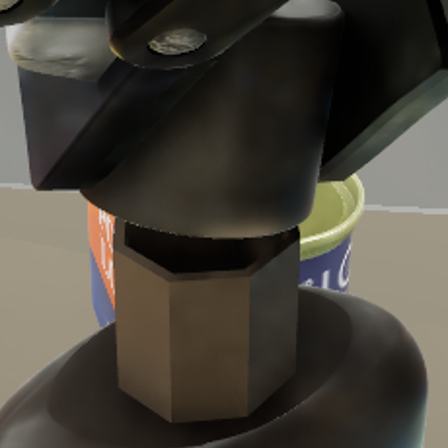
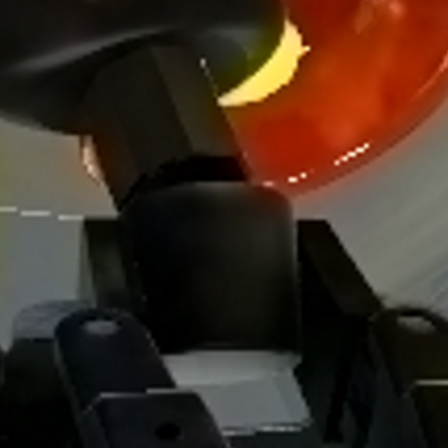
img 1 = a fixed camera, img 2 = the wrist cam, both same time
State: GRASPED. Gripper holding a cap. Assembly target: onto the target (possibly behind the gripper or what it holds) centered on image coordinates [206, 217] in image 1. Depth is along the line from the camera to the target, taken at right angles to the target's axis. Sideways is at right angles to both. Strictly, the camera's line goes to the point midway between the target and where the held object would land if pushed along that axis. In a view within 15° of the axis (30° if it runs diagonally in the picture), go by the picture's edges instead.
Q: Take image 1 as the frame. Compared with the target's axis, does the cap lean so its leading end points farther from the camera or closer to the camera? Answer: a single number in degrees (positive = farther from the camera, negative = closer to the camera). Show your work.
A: If it were straight, the cap would be seen about 54° from end-on
It's seen about 71° from end-on
Its tail end leans 71 - 54 = 17° farther from the camera, so its leading end points closer to the camera
So: -17
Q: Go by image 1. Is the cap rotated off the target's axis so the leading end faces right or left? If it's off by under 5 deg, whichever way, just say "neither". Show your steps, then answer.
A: Leading end at [195, 192]
10 mm back along its center line: [208, 117]
If it were straight, that would be at [195, 126]
The difference has a component of 13.1 px right
At about 8.12 px/mm, that's 13.1 / 8.12 = 1.6 mm
Its tail end leans asin(1.6 / 10) = 9° that way, so its leading end points left
So: Left
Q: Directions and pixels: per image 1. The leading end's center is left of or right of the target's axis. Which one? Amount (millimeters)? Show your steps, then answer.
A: Leading end at [195, 192], target at [206, 217]
Gap along the axis ≈ 4.9 mm
Pushed straight on, it lands at [196, 223]
Its miss has a component of 10.3 px left
Scale that way ≈ 7.84 px/mm
Offset = 10.3 / 7.84 = 1.3 mm
So: 1.3 mm left
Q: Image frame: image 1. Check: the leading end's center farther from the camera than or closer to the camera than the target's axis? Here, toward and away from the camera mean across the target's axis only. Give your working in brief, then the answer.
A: Image 1: leading end at [195, 192], target at [206, 217]
Image 2: leading end at [205, 213], target at [186, 193]
Let g be the gap along the axis, d the offset away from image 1's camera, and s the offset to the right in image 1
s ≈ -1.3 mm
In image 1 it looks 3.2 mm out along the axis: 0.79 g + 0.61 d = 3.2
In image 2 it looks 1.7 mm across the axis (right is positive): -0.64 d - 0.77 s = 1.7
Solving: g = 4.9 mm, d = -1.1 mm
So: Closer
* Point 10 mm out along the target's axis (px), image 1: [205, 153]
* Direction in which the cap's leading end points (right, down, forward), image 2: [0.03, -0.91, 0.41]
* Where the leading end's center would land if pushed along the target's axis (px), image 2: [196, 189]
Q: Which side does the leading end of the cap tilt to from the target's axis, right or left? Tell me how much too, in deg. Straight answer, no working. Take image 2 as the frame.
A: 18 deg right
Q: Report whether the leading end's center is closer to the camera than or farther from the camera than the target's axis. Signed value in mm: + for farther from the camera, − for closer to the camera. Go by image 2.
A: 0.0
